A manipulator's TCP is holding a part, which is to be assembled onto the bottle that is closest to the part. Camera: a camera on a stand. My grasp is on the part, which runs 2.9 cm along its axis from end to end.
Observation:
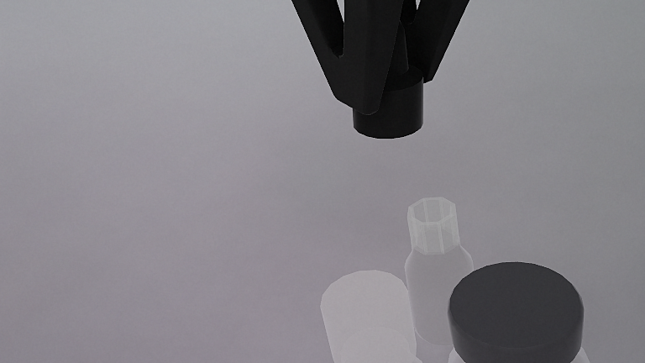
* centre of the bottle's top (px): (431,210)
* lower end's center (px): (388,122)
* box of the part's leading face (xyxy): [353, 107, 422, 139]
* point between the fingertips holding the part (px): (384,90)
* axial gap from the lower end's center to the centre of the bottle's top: 29.0 mm
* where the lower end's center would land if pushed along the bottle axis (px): (402,213)
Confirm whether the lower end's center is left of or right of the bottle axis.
left
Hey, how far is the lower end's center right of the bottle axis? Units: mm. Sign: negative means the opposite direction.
-8.1
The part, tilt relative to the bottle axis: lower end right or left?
left
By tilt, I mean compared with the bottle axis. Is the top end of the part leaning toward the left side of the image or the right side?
Right side
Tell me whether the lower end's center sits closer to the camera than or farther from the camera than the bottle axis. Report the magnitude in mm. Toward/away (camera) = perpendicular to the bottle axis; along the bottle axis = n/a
farther, 0.6 mm
